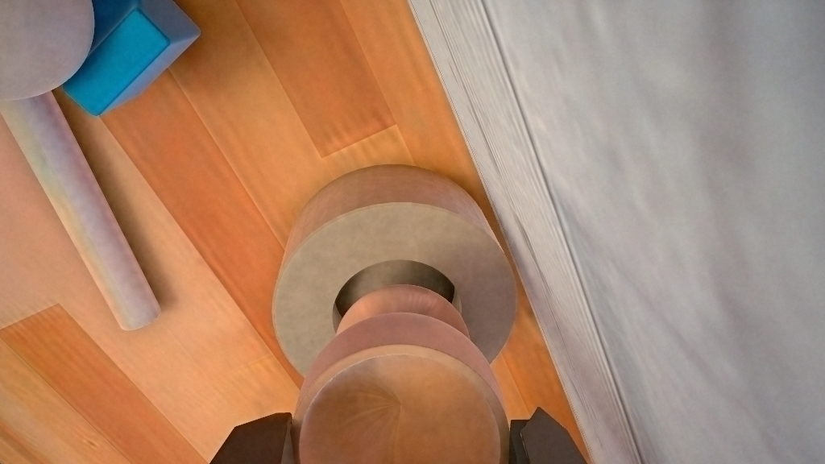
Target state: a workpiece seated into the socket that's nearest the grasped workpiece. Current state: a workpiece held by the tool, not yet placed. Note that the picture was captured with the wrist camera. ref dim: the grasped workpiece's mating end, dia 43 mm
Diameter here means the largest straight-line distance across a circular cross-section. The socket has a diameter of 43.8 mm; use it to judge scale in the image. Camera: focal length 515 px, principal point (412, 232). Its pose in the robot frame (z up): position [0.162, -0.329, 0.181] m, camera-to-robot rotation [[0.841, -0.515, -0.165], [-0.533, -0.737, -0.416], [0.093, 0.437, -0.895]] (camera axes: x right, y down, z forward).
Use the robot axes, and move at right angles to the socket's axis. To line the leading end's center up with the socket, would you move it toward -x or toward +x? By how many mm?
+x, 1.2 mm

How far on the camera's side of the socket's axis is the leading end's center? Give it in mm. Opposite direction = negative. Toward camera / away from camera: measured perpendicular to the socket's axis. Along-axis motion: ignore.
-3.3

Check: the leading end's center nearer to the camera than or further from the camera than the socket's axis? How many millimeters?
further, 3.3 mm

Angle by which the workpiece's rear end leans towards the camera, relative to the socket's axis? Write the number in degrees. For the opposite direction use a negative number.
18

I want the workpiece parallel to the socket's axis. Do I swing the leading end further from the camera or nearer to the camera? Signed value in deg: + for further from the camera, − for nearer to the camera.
-18

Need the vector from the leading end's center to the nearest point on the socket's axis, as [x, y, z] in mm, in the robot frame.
[1.2, 3.1, 0.0]

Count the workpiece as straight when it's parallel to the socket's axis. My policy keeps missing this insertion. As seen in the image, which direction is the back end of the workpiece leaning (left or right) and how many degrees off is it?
Left, 3 degrees

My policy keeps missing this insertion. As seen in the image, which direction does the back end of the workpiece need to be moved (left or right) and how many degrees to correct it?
Right, 3 degrees

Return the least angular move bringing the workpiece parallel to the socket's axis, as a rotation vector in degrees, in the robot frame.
[17, -6, 0]

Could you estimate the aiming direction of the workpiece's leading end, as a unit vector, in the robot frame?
[-0.10, -0.30, -0.95]

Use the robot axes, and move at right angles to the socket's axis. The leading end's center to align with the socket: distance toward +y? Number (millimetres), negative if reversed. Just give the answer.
3.1
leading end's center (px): (402, 348)
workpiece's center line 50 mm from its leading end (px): (400, 431)
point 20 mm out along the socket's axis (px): (402, 354)
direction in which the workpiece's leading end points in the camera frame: [-0.01, -0.15, 0.99]
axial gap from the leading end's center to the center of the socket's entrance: 13.1 mm
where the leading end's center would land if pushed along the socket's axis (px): (399, 324)
